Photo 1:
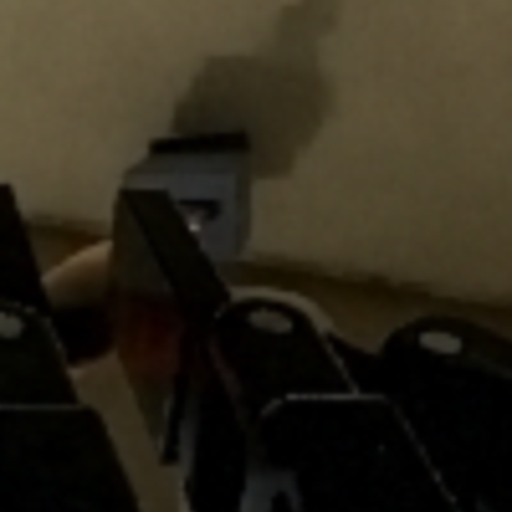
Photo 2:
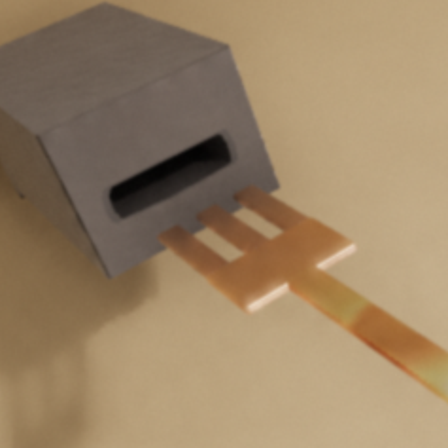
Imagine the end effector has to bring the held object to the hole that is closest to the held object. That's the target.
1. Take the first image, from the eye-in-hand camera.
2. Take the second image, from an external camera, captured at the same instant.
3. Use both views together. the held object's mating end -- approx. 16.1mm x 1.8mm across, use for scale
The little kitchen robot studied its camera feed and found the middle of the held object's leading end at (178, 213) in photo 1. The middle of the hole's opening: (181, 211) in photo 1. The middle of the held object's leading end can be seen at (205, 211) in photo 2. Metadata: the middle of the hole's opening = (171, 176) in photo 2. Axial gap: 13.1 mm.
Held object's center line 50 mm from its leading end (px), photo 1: (146, 245)
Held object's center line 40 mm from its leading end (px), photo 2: (365, 313)
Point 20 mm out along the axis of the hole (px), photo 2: (230, 214)
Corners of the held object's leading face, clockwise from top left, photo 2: (155, 234), (250, 182), (253, 190), (159, 241)
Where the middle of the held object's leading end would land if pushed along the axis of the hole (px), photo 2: (169, 187)
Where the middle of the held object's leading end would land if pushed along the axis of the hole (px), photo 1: (184, 206)

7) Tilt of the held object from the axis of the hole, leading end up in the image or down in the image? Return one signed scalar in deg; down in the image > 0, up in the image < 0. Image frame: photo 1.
+0.1

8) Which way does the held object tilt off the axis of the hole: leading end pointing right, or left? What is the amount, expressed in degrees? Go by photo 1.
Right, 0.9°

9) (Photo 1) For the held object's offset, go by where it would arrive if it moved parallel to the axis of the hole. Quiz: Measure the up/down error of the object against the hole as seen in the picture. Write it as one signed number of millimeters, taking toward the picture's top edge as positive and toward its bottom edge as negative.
+1 mm

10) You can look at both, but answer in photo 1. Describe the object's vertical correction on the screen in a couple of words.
Move it down

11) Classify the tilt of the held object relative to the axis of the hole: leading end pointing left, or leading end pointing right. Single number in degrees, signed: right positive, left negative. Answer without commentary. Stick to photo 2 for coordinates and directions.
-0.9

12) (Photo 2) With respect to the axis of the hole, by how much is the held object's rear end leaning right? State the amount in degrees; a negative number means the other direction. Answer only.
+0.9
